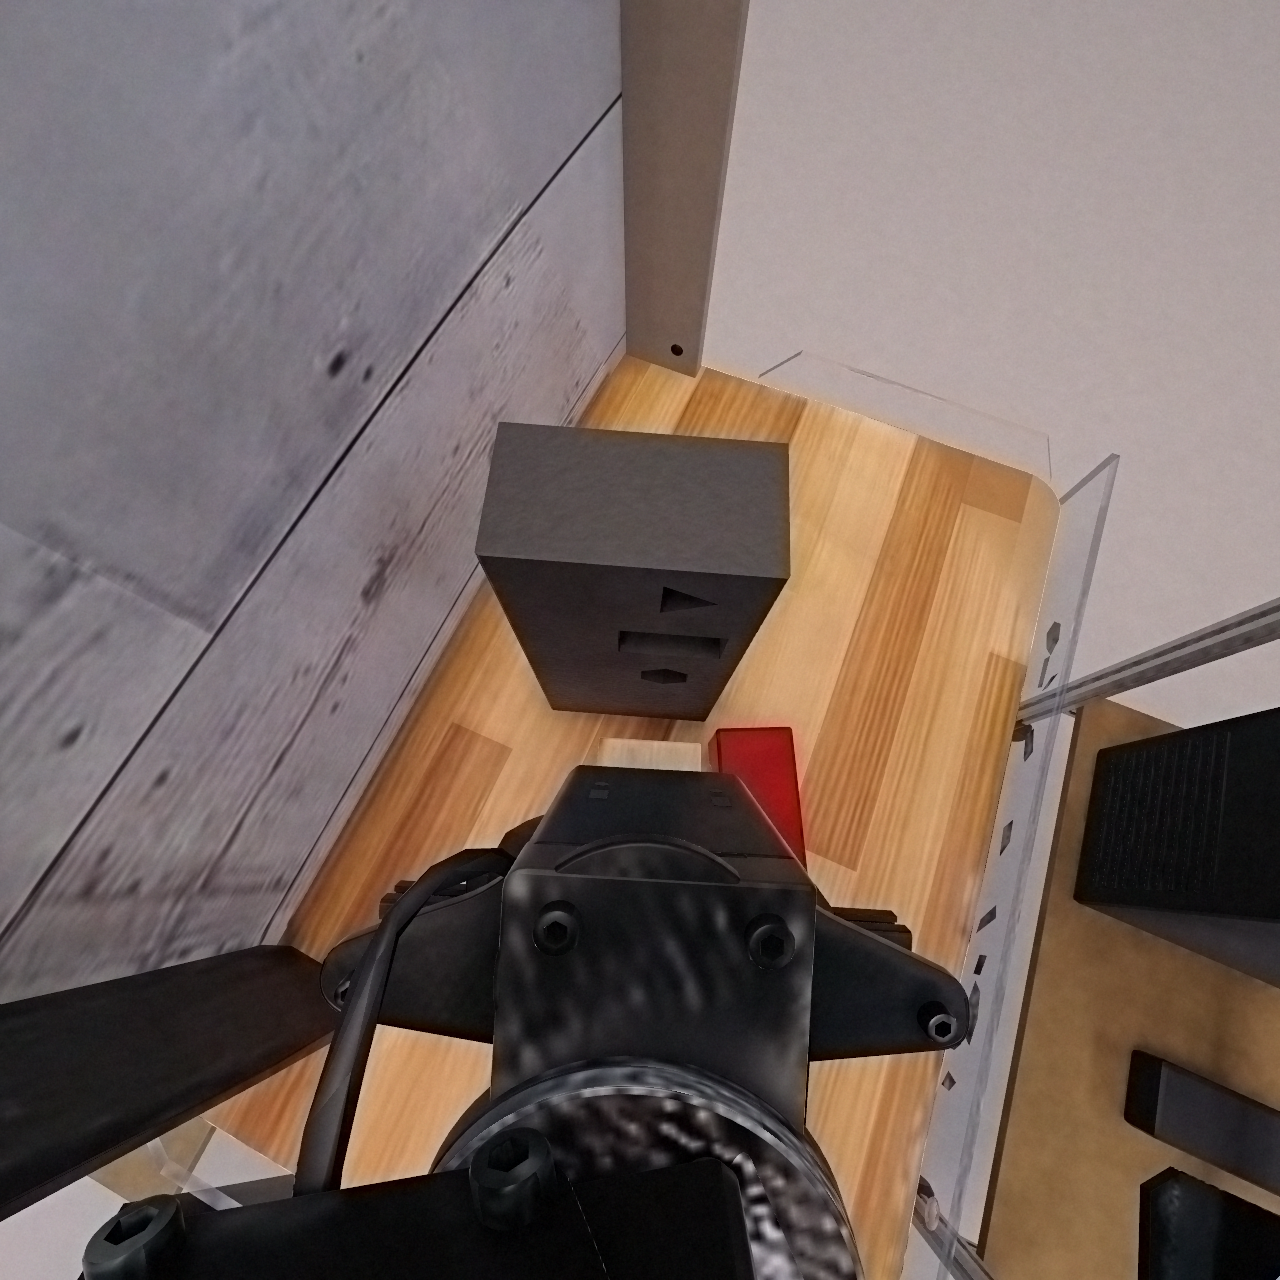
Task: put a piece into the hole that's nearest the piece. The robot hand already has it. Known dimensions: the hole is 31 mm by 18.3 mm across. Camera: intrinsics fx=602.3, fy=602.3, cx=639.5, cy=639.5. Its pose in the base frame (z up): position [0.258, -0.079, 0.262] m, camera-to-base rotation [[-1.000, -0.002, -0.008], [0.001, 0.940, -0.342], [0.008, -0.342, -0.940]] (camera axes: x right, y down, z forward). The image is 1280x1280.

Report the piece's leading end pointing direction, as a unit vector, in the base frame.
[-0.06, -0.96, -0.29]
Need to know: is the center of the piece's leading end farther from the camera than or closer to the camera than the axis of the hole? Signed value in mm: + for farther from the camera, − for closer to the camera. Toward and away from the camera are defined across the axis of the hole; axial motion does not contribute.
8.4
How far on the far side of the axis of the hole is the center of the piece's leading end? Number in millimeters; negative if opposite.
8.4
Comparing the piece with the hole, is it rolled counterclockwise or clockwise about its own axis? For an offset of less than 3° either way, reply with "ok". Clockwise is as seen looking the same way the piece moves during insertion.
ok
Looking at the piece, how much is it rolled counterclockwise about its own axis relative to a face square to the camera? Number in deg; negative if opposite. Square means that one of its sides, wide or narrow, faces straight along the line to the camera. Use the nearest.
-1
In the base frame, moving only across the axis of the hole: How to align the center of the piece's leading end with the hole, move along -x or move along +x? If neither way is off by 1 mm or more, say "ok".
-x
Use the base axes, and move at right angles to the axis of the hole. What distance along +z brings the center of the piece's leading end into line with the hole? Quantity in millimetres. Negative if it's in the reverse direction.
8.5
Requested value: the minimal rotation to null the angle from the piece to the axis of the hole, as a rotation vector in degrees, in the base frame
[-17, 1, 0]
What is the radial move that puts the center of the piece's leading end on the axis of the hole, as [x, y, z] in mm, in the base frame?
[-4.3, 0.3, 8.5]
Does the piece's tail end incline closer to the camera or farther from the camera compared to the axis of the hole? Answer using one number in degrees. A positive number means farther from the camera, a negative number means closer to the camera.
-17
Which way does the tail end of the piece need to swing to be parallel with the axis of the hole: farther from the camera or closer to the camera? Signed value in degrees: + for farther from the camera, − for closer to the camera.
17
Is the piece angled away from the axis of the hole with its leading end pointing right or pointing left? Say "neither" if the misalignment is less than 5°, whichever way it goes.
neither
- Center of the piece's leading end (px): (649, 750)
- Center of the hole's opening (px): (671, 645)
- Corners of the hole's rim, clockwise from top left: (617, 630), (729, 638), (719, 659), (618, 651)
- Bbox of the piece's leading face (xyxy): [599, 734, 700, 764]
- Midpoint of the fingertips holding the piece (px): (643, 855)
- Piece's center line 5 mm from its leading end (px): (648, 766)
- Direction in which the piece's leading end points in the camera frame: [0.06, -0.80, 0.60]
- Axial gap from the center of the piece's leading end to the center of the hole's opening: 29.4 mm
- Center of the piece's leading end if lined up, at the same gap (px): (665, 746)
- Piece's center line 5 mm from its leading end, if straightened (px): (647, 767)
